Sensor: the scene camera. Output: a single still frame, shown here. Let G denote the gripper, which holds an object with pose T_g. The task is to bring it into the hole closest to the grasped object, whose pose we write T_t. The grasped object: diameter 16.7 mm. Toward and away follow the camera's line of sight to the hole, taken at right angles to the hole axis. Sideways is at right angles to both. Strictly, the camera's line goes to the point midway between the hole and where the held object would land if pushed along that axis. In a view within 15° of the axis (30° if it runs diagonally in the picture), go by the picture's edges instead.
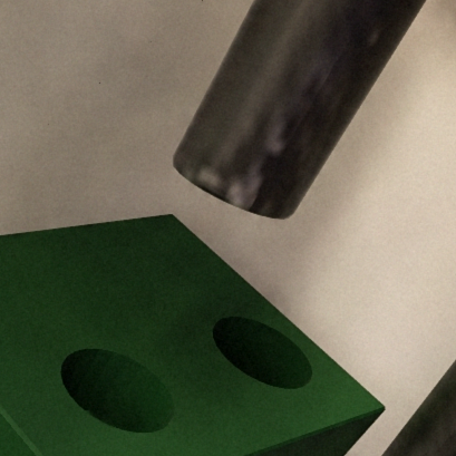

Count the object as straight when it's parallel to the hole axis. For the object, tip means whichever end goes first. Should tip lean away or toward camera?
away
